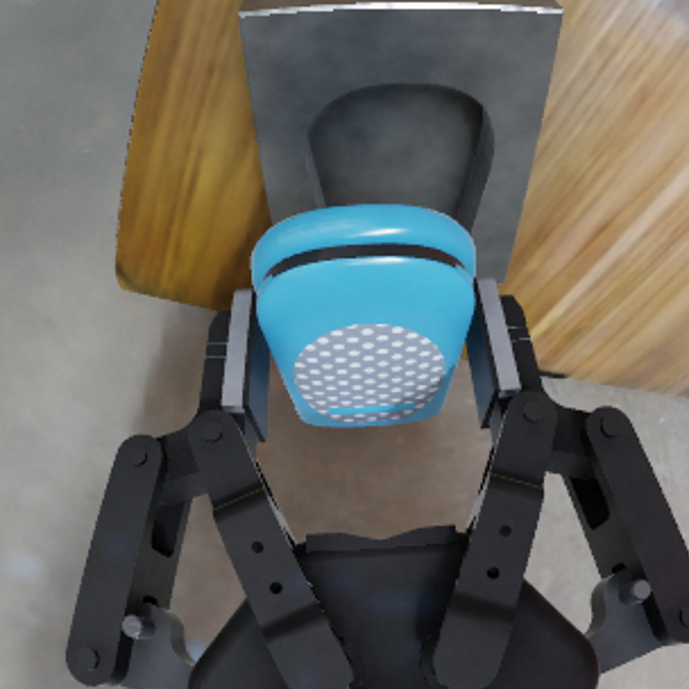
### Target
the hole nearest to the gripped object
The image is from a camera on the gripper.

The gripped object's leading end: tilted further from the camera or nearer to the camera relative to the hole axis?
Nearer
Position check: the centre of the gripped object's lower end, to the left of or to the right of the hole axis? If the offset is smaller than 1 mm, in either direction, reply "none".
Left
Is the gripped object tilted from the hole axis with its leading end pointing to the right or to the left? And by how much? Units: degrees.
1° right
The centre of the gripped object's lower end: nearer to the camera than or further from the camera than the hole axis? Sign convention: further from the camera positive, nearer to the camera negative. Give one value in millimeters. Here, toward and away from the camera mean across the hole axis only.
3
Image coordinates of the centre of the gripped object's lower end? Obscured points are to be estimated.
(363, 285)
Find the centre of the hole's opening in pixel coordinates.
(400, 185)
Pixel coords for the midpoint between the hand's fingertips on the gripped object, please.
(365, 308)
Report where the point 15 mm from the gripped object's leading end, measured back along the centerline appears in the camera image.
(366, 333)
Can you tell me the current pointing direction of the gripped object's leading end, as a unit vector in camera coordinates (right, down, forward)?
[-0.08, -0.86, 0.50]
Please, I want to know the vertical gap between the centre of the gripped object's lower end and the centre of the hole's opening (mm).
39
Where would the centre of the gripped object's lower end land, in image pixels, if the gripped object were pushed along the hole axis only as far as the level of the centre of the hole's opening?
(357, 197)
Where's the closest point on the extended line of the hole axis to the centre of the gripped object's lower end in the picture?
(413, 273)
